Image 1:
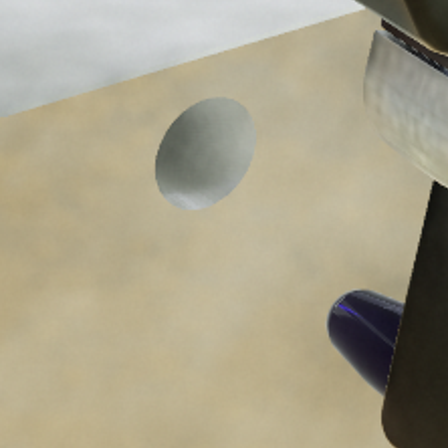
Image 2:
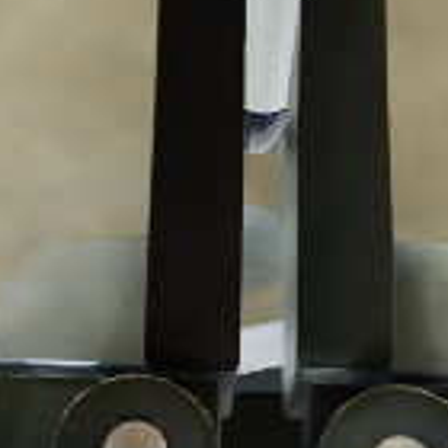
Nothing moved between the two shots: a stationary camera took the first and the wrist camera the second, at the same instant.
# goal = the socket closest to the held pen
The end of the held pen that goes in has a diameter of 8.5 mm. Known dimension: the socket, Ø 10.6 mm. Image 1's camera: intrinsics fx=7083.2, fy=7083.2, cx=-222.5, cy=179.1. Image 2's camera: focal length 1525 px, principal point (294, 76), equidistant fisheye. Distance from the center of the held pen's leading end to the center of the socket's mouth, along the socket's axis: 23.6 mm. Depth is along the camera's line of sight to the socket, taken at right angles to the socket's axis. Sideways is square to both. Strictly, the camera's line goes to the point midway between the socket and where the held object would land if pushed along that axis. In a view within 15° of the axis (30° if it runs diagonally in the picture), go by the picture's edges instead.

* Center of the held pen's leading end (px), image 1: (346, 313)
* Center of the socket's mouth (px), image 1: (205, 153)
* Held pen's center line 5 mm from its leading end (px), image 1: (379, 337)
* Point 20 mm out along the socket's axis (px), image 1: (337, 243)
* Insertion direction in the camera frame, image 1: [-0.52, -0.39, 0.77]
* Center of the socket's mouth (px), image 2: (246, 247)
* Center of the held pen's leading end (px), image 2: (257, 133)
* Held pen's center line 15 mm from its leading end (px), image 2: (264, 73)
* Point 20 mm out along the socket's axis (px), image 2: (251, 189)
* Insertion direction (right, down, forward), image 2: [-0.06, 0.42, 0.91]
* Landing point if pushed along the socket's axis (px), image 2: (250, 208)
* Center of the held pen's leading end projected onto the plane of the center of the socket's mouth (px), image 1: (190, 205)

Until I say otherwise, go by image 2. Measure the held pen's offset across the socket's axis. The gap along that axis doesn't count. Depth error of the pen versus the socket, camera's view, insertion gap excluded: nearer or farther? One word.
farther

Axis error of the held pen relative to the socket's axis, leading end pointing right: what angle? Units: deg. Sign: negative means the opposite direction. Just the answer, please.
-1

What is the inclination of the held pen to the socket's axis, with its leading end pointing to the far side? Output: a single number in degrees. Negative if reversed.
0

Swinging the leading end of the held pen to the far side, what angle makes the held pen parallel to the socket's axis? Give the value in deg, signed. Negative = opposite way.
0
